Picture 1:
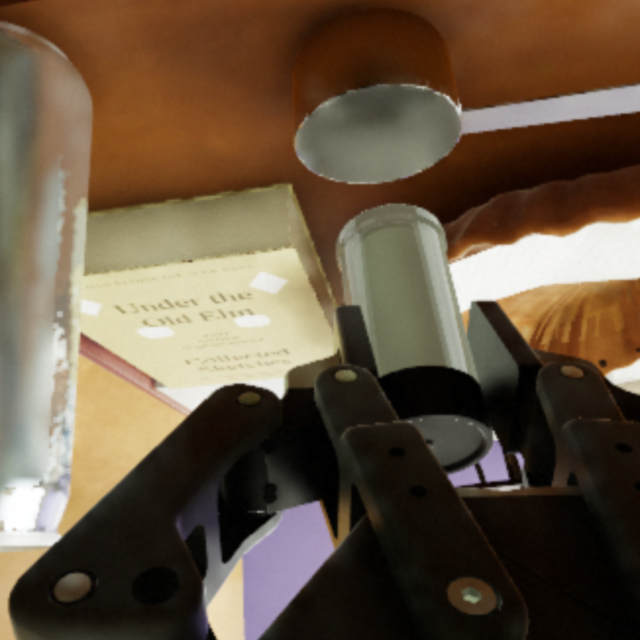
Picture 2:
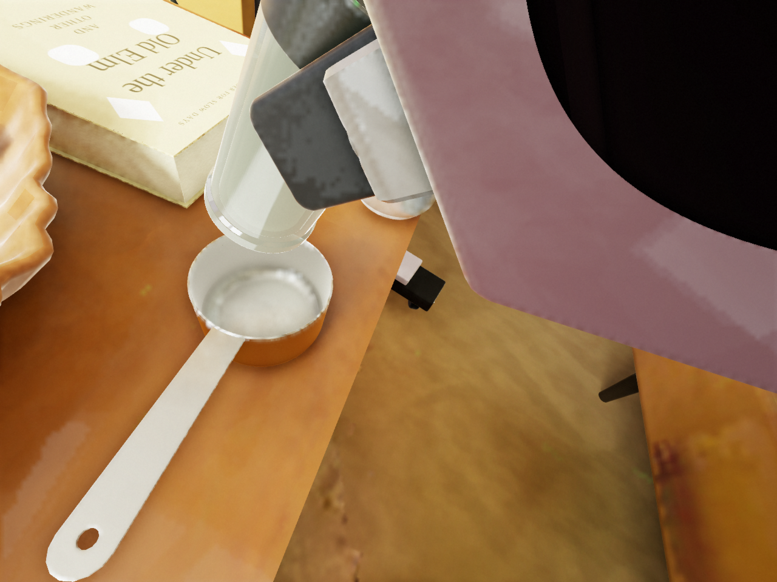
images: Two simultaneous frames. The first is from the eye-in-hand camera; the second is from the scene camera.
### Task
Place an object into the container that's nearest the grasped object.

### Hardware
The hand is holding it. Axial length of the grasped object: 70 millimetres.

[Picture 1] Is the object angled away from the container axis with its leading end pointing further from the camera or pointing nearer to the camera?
further

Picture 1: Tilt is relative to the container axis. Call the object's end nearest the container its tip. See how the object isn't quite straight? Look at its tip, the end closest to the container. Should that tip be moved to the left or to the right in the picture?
Right

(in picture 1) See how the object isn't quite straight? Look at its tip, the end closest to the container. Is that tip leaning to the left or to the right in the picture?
Left
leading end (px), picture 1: [389, 245]
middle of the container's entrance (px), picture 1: [377, 139]
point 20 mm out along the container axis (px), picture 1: [384, 193]
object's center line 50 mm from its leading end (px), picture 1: [414, 380]
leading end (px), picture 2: [262, 206]
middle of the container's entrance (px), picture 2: [264, 277]
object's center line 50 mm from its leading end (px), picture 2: [330, 74]
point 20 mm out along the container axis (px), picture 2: [264, 244]
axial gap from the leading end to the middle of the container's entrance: 38 mm
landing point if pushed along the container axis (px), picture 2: [264, 277]
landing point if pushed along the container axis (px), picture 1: [377, 139]

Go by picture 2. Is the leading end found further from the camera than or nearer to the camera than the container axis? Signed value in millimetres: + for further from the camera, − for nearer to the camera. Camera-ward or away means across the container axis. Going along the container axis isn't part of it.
0
